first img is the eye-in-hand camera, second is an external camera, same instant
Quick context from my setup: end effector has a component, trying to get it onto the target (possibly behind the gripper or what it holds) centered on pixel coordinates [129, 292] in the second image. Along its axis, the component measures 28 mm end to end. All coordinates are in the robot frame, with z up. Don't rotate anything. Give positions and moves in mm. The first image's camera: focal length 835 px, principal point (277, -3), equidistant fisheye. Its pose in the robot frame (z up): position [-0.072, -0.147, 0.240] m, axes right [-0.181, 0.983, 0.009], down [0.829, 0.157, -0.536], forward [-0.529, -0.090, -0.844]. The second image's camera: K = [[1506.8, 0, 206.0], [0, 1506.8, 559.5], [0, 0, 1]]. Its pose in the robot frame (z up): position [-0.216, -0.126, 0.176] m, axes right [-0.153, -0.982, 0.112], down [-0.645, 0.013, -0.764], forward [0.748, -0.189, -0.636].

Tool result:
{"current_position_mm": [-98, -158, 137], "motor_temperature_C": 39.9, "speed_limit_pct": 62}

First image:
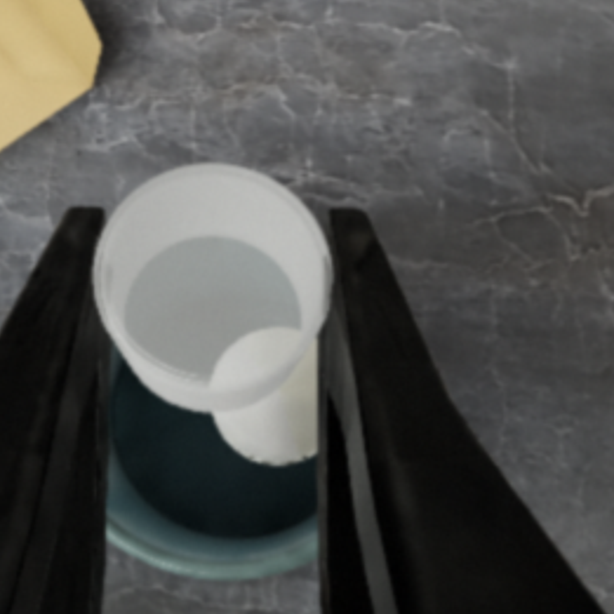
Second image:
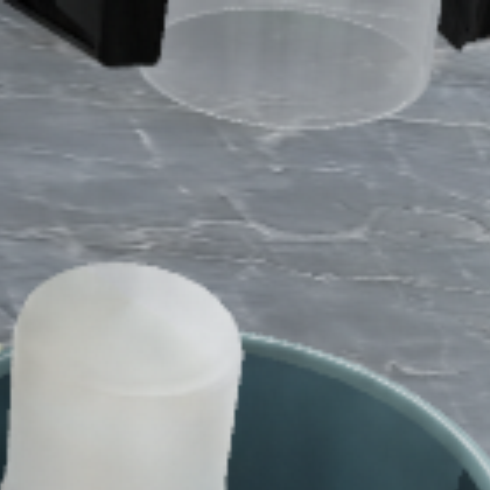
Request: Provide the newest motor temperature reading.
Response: 39.9 C

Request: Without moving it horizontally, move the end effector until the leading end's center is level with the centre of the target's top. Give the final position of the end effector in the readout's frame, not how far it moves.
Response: [-98, -158, 110]

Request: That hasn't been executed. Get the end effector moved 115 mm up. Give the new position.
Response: [-98, -158, 252]
